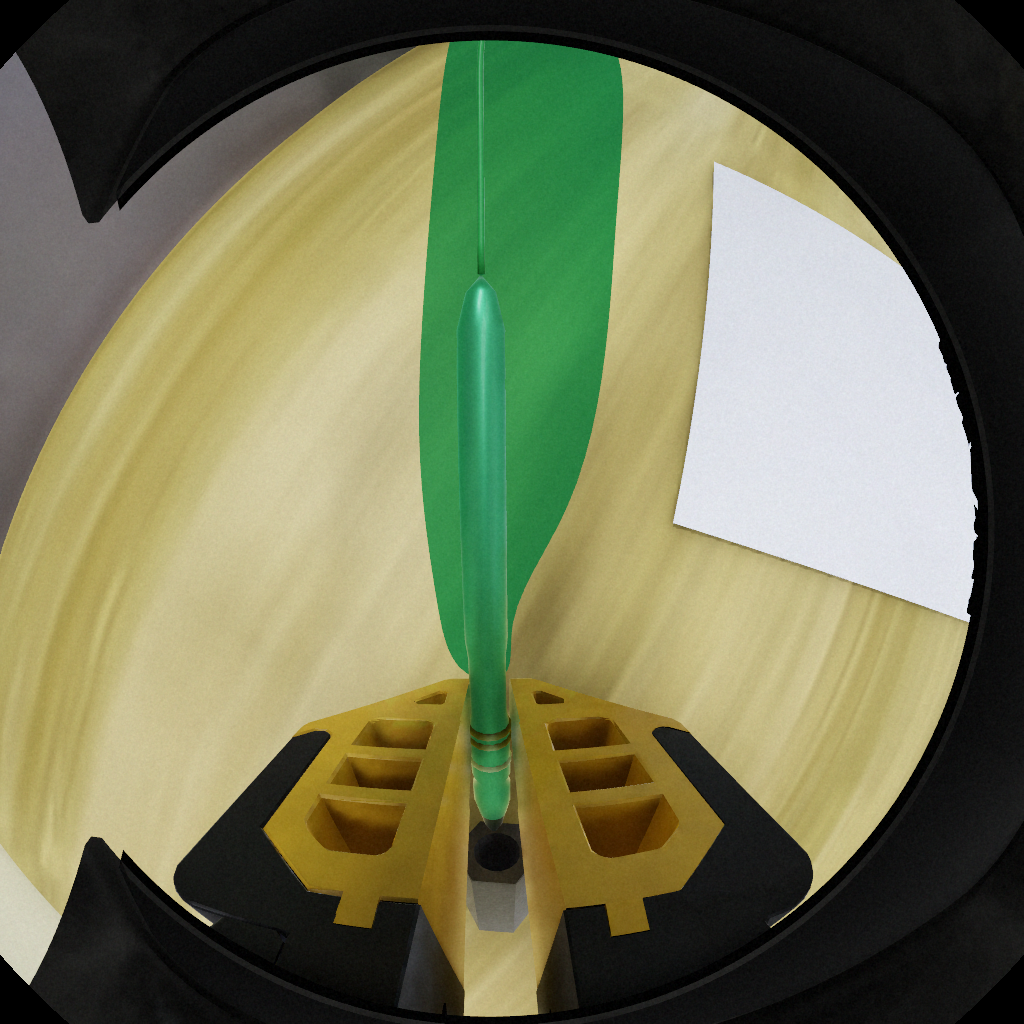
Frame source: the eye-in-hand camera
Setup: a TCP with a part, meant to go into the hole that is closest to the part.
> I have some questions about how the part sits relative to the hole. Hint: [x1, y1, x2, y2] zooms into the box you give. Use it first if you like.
[400, 730, 570, 900]
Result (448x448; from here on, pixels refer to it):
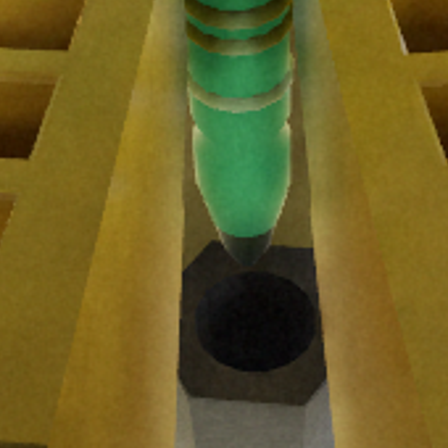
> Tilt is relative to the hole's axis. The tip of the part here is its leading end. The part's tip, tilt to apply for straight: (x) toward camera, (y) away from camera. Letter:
y
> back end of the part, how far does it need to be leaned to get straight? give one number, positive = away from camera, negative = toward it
-6°
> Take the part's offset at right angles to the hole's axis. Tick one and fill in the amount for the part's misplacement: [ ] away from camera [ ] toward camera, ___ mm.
Away from camera, 4.1 mm
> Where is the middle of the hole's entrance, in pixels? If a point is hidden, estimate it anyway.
[255, 320]
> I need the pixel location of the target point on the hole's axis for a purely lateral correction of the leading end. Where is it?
[254, 294]
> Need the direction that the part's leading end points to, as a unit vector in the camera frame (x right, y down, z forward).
[0.00, 0.96, 0.29]
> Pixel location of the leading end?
[247, 261]
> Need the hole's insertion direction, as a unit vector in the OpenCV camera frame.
[-0.01, 0.92, 0.38]
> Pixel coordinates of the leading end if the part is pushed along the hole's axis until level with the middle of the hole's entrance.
[248, 288]
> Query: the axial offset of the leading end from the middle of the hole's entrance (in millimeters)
6.3 mm
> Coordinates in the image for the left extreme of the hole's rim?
[193, 321]
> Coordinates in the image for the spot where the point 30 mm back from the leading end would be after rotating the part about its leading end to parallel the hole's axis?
[241, 94]
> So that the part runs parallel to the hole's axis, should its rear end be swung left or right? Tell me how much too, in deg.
0 degrees
